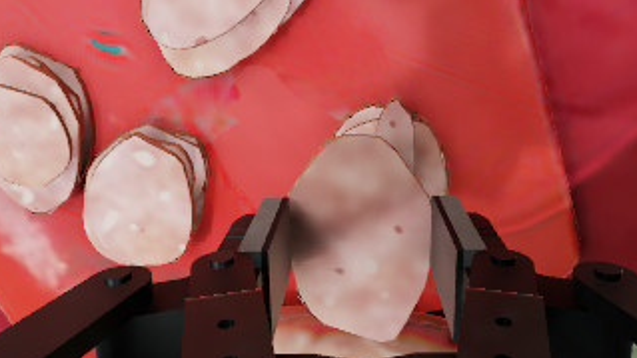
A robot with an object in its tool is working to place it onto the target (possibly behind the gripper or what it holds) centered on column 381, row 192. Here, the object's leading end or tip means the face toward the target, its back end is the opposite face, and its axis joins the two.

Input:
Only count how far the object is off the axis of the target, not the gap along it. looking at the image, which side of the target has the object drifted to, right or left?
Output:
left
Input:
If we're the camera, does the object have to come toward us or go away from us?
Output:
away from us
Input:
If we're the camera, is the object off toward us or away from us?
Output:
toward us
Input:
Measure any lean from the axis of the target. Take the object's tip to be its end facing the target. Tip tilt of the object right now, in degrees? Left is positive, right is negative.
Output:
+6°
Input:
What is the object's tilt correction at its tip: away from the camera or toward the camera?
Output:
The tip needs 8° toward the camera.
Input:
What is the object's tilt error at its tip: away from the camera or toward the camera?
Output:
The tip is off by 8° away from the camera.
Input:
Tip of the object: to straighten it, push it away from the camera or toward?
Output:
Toward
